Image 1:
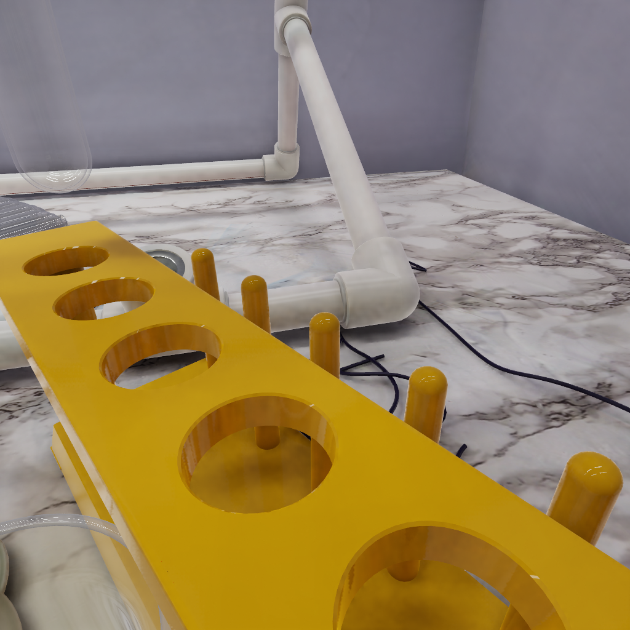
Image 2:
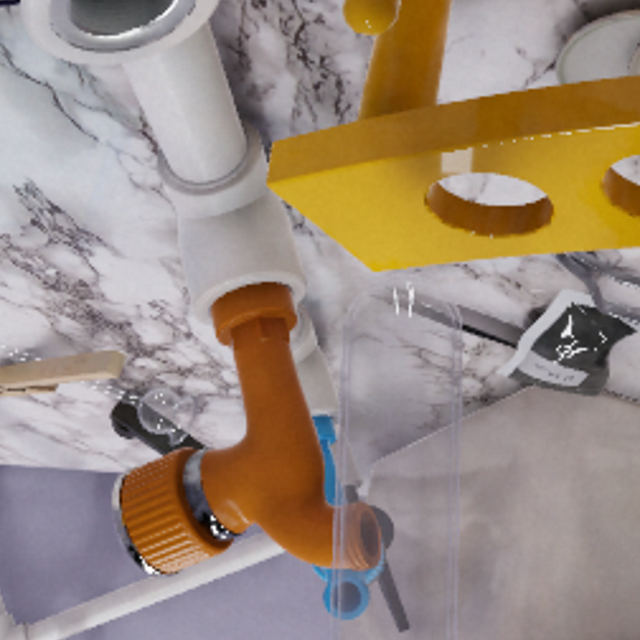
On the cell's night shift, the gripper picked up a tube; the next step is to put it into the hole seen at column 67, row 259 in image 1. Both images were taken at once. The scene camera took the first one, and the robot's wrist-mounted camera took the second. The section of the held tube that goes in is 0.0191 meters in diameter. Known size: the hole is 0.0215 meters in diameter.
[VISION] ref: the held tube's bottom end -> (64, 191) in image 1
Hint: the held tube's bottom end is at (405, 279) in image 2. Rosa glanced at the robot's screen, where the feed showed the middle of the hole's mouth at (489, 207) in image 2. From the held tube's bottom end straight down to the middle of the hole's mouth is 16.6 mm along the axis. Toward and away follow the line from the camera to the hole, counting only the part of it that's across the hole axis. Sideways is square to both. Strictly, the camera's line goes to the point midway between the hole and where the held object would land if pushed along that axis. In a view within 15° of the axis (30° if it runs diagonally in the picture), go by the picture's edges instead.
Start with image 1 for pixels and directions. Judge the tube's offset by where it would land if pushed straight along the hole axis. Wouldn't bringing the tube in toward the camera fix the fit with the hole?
Yes
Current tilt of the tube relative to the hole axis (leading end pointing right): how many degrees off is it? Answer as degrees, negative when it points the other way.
1
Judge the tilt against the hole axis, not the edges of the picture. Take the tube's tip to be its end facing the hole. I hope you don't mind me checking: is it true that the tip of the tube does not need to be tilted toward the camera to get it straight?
No
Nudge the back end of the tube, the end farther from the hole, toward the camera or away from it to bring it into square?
Away from it
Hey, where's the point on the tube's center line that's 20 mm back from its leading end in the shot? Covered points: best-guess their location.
(41, 118)
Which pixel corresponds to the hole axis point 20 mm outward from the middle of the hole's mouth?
(45, 189)
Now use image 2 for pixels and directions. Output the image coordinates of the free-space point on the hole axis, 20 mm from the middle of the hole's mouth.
(477, 307)
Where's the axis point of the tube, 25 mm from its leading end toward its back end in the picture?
(399, 418)
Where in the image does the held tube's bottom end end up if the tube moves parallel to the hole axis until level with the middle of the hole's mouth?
(417, 196)
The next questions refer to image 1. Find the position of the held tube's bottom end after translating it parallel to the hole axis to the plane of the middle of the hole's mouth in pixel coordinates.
(80, 244)
